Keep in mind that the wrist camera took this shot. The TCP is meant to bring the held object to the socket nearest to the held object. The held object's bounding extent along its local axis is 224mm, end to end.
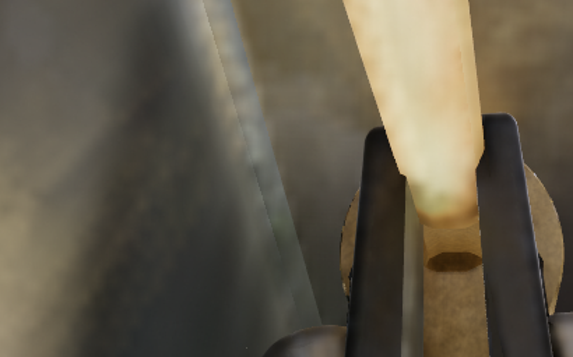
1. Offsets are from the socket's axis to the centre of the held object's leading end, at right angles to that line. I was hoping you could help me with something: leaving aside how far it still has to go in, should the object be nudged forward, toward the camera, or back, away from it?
back
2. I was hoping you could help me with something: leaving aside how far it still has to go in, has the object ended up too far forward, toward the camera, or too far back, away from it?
forward
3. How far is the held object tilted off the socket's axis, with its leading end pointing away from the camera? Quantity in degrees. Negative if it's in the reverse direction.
-1
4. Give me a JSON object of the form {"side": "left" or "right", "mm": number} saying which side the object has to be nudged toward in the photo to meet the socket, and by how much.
{"side": "left", "mm": 1.0}
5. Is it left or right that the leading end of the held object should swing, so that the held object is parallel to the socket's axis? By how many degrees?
left, 1°
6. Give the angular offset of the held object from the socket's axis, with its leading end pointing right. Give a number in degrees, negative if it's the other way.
1
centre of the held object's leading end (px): (449, 196)
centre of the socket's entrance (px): (450, 237)
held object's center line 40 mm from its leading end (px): (424, 46)
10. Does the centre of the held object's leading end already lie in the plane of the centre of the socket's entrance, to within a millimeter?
no
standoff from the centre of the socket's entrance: 27.1 mm
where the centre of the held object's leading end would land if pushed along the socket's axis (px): (457, 255)
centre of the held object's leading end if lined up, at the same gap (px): (440, 177)
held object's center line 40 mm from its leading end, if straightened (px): (428, 50)
